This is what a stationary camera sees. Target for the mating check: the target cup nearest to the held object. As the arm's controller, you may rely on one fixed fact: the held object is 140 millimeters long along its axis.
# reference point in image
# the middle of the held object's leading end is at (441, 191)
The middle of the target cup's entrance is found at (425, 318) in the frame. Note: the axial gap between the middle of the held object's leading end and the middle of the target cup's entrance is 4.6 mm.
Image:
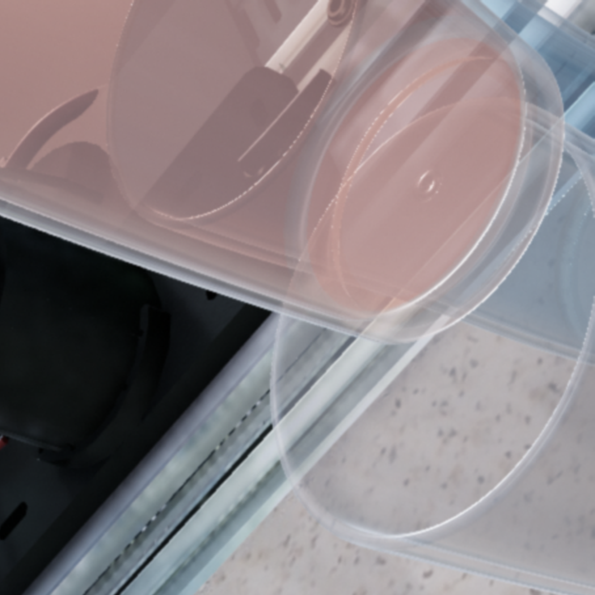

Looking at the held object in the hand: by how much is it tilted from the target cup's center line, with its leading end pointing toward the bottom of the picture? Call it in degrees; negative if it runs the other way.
3.8

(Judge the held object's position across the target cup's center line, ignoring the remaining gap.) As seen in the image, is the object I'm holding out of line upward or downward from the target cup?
upward

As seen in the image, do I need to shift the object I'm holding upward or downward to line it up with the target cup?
downward

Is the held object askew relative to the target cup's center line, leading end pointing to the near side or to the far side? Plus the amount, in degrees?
Near side, 1.5°

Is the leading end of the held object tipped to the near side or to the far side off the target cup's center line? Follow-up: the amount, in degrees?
Near side, 1.5°
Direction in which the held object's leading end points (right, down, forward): [0.75, 0.34, 0.56]
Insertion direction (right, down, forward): [0.77, 0.27, 0.58]
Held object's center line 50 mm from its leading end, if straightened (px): (226, 91)
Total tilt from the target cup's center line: 4.1°
